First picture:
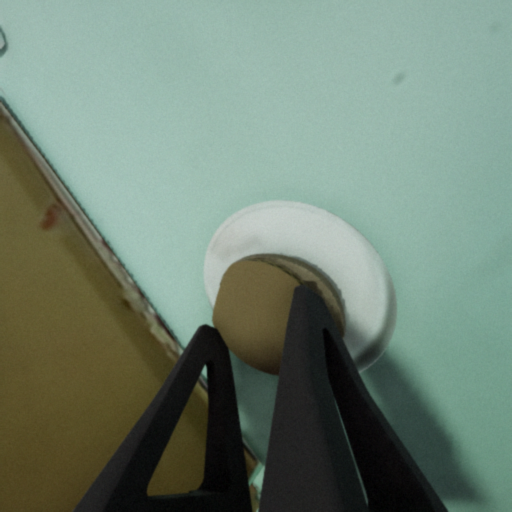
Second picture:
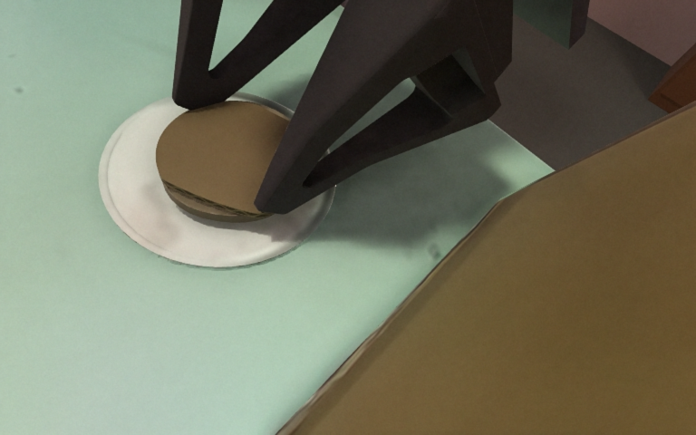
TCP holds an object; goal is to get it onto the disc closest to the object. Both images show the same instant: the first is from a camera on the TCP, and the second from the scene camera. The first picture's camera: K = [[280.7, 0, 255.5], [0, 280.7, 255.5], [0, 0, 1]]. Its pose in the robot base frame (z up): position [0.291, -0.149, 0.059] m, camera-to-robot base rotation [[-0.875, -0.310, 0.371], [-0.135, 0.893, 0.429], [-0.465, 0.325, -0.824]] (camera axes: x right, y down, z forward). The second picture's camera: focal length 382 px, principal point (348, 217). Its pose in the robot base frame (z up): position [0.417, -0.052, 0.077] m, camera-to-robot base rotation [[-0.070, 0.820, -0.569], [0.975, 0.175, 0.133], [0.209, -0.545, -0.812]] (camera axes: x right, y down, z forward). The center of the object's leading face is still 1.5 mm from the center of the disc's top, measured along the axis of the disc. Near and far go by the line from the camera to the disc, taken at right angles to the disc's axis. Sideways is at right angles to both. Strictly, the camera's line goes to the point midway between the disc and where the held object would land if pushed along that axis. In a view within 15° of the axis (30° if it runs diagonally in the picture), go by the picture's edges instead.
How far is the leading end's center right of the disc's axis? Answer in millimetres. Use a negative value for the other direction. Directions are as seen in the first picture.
-3.2
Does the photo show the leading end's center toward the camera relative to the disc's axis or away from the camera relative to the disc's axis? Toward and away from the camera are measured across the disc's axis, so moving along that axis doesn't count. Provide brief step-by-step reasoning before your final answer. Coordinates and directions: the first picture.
The first picture: leading end at (263, 317), disc at (274, 316)
The second picture: leading end at (238, 158), disc at (236, 151)
Let g be the gap along the axis, d the offset away from the first picture's camera, and s the offset to the right in the first picture
s ≈ -3.2 mm
In the first picture it looks 3.4 mm out along the axis: 0.64 g + 0.76 d + 0.02 s = 3.4
In the second picture it looks -2.3 mm out along the axis: 0.68 g - 0.45 d + 0.58 s = -2.3
Solving: g = 1.5 mm, d = 3.3 mm
Answer: away
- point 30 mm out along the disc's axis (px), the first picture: (236, 362)
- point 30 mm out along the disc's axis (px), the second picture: (233, 84)
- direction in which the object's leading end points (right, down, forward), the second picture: [-0.22, 0.54, 0.81]
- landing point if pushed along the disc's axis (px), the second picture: (238, 160)
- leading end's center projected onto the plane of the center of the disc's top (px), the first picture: (264, 316)
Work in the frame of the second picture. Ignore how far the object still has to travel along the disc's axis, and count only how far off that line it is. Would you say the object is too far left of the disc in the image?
No
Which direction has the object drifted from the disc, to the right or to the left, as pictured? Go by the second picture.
It has drifted to the right.
